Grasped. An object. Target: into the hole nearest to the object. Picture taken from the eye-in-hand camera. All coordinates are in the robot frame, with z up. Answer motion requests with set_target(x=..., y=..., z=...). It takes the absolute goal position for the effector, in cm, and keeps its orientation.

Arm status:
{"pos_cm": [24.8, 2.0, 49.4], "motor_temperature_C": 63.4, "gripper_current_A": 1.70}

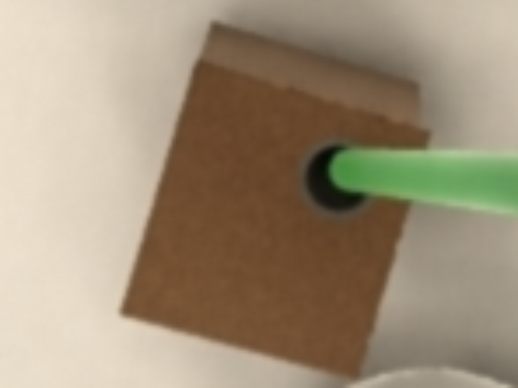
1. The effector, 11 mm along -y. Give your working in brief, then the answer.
Now at [24.8, 2.0, 49.4]
Move by [0.0, -1.1, 0.0]
x: 24.8 + 0.0 = 24.8
y: 2.0 - 1.1 = 0.9
z: 49.4 + 0.0 = 49.4
So: set_target(x=24.8, y=0.9, z=49.4)
